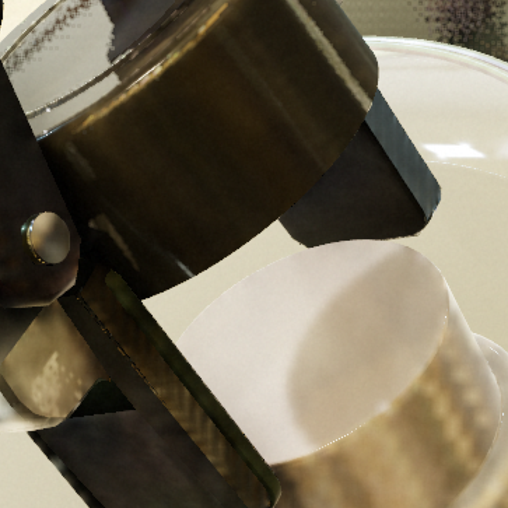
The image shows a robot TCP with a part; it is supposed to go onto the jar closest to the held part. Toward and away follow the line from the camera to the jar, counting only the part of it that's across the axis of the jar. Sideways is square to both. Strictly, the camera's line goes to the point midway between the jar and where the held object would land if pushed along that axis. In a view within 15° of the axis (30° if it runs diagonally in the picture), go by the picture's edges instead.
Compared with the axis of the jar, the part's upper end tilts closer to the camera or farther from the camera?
Farther
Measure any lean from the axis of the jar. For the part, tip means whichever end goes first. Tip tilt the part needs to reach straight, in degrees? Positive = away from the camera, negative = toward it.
+9°
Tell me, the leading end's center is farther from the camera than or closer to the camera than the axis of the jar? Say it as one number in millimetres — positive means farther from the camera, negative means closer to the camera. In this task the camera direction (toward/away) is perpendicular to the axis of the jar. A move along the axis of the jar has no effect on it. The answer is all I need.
+2.0
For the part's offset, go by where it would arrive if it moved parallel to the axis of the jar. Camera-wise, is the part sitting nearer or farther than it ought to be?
farther
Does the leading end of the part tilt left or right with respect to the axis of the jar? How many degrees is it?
Right, 8°
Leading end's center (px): (213, 170)
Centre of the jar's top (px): (298, 346)
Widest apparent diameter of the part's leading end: 399 px
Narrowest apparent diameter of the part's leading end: 146 px
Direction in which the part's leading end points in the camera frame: [0.50, 0.68, 0.54]
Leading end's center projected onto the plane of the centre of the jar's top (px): (305, 331)
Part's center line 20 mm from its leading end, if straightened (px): (130, 25)
